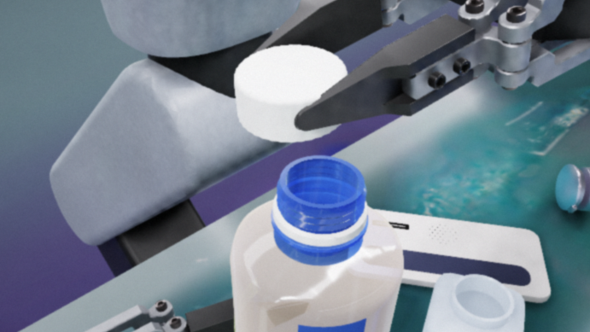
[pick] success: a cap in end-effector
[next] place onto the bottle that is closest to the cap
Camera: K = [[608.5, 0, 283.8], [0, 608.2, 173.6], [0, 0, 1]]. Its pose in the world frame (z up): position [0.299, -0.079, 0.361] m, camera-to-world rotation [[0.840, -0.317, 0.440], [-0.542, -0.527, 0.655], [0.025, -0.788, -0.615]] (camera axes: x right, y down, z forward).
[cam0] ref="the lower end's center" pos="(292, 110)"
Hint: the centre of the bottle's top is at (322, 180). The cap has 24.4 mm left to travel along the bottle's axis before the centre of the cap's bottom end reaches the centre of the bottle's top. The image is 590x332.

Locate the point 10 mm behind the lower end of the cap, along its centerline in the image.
(290, 84)

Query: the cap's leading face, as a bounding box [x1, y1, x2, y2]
[237, 81, 346, 143]

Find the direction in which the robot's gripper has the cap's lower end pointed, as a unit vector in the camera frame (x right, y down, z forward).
[0.05, 0.76, 0.64]

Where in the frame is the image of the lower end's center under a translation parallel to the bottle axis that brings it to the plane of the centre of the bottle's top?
(289, 167)

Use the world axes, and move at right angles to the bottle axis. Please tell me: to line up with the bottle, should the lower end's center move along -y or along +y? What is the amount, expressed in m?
-y, 0.0120 m

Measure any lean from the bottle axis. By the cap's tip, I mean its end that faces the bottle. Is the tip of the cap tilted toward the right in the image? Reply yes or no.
yes

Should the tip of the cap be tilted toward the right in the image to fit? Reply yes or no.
no

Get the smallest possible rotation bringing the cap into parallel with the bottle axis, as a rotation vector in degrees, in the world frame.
[1, 5, 0]

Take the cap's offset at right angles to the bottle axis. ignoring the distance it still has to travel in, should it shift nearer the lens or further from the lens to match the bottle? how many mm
nearer the lens, 6.3 mm

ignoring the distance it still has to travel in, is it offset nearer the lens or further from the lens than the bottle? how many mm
further from the lens, 6.3 mm

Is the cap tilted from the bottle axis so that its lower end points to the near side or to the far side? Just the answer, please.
far side

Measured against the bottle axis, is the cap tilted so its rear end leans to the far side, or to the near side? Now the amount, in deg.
near side, 2°
